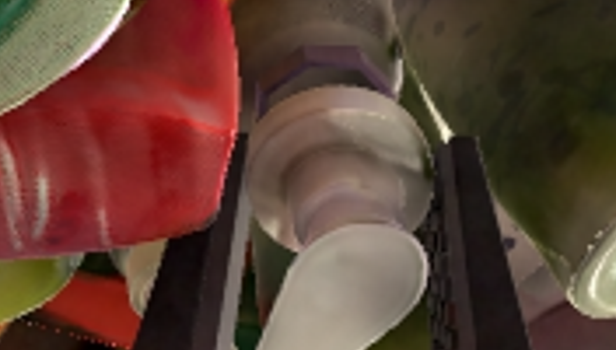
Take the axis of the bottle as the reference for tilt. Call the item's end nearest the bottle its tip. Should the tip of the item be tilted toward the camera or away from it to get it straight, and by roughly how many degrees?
Toward the camera, 7°

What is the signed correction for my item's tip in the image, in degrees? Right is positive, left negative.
-5°
